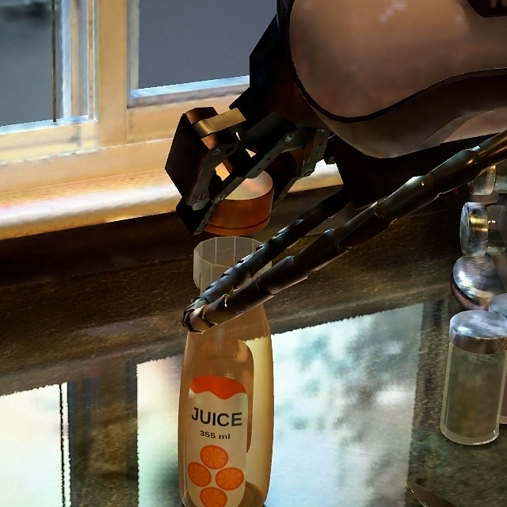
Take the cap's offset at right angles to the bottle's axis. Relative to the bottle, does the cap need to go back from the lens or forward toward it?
Back from the lens, 7.0 mm.

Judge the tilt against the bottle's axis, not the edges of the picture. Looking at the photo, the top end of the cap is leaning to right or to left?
right

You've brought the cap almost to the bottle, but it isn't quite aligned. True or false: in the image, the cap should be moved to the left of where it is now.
False

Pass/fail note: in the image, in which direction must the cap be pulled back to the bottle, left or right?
Right

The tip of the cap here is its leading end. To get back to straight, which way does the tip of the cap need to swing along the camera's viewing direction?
Toward the camera

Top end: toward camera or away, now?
toward

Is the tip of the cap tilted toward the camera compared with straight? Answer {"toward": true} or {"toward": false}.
{"toward": false}
